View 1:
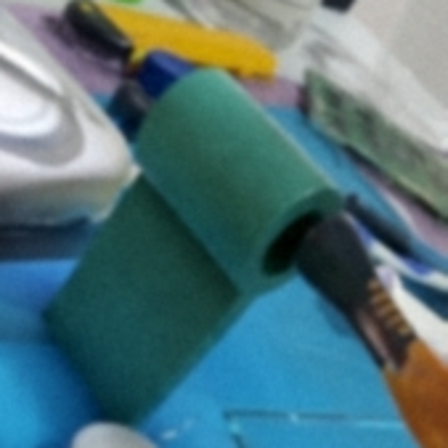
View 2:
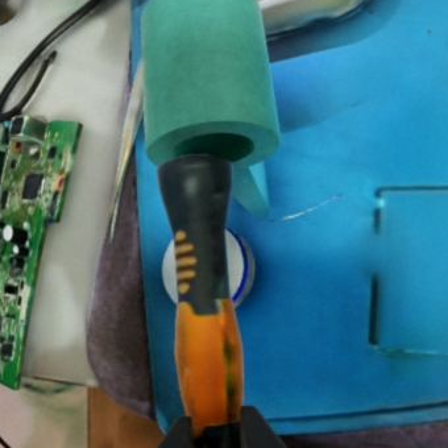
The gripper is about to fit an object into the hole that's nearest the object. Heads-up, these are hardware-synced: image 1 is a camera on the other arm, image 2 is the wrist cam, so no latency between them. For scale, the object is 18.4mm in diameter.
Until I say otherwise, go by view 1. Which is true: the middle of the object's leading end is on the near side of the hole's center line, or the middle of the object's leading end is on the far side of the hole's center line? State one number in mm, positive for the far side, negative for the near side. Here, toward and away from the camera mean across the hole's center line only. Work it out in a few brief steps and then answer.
View 1: leading end at (316, 236), hole at (293, 244)
View 2: leading end at (194, 161), hole at (213, 150)
Let g be the gap along the axis, d the offset away from view 1's camera, and s the offset downward in view 1
s ≈ -5.5 mm
In view 1 it looks 2.4 mm out along the axis: 0.93 g + 0.37 d = 2.4
In view 2 it looks -4.9 mm across the axis (right is positive): 1.0 d - 0.01 s = -4.9
Solving: g = 4.6 mm, d = -5.0 mm
=> -5.0
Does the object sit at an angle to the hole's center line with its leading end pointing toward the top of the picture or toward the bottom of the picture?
Up
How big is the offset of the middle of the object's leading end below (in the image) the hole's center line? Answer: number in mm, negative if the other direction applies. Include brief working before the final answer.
Leading end at (316, 236), hole at (293, 244)
Gap along the axis ≈ 4.6 mm
Pushed straight in, it lands at (303, 221)
Its miss has a component of 23.0 px toward the top of the picture
Scale that way ≈ 4.15 px/mm
Offset = 23.0 / 4.15 = 5.5 mm
=> -5.5
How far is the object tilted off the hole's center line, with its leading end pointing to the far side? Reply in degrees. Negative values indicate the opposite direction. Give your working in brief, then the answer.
If it were straight, the object would be seen about 69° from end-on
It's seen about 68° from end-on
Its rear end leans 69 - 68 = 1° to the near side, so its leading end points to the far side
=> 1
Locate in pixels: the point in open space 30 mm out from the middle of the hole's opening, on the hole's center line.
(372, 345)
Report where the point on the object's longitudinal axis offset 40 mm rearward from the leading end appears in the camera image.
(419, 383)
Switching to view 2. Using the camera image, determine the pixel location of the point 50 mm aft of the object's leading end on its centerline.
(210, 373)
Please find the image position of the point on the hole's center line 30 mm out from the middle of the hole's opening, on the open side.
(225, 267)
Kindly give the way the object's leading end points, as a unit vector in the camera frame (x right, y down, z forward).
[-0.09, -0.98, 0.16]
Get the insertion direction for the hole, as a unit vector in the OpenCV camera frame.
[-0.11, -0.97, 0.21]
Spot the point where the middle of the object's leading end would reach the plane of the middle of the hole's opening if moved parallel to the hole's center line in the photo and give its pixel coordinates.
(192, 143)
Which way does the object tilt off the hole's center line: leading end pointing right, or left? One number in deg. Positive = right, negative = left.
1
